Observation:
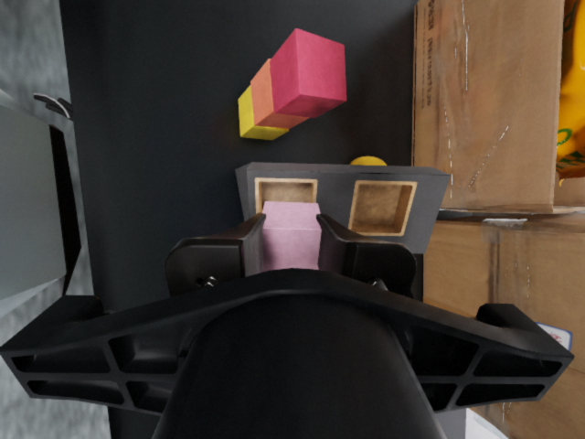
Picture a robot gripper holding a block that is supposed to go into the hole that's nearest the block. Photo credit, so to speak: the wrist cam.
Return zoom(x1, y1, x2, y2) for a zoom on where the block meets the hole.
zoom(230, 160, 360, 290)
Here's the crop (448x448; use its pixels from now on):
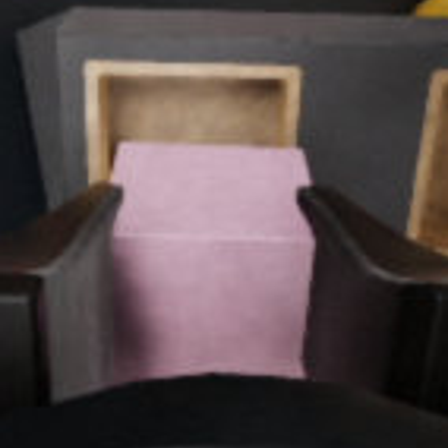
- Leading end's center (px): (207, 223)
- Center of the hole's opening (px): (190, 164)
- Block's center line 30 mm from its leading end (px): (207, 317)
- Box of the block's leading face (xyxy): [116, 140, 303, 297]
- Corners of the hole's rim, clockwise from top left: (95, 73), (288, 78), (276, 246), (102, 242)
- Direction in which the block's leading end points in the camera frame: [-0.01, -0.50, 0.87]
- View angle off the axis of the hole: 22°
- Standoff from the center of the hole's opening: 0.0151 m
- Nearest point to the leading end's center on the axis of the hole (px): (189, 194)
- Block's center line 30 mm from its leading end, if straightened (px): (206, 305)
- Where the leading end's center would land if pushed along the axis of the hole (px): (207, 191)

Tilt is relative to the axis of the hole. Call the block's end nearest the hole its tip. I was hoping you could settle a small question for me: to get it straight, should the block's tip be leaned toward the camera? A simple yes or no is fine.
No

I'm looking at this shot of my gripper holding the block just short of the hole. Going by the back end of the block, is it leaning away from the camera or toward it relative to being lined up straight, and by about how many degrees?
Away from the camera, 4°

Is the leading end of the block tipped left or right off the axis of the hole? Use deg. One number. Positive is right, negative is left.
-1

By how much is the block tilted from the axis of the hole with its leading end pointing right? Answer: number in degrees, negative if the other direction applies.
-1

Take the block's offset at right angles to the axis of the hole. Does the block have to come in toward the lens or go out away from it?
in

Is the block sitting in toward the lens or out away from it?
out

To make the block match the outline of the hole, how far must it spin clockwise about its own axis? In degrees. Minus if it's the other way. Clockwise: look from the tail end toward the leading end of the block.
-1

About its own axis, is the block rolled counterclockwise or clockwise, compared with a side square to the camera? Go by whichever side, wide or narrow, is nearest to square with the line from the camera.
Clockwise
